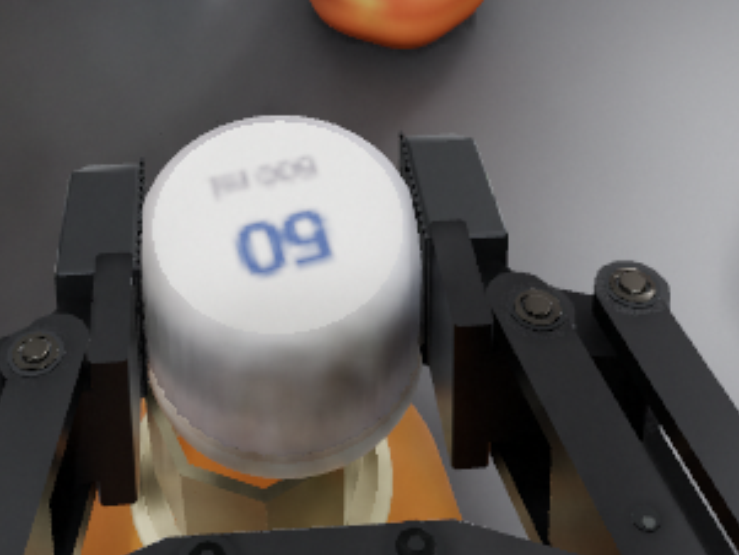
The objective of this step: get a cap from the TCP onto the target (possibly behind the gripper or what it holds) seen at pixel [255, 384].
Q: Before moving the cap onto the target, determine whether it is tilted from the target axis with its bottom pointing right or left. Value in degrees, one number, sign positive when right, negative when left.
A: 1

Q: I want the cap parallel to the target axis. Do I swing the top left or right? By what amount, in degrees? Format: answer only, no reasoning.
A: Right, 1°

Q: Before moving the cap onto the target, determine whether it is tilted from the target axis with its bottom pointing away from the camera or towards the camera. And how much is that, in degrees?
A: Towards, 4°
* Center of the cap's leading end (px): [283, 340]
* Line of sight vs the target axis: 30°
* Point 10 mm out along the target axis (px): [252, 336]
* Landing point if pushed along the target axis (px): [285, 381]
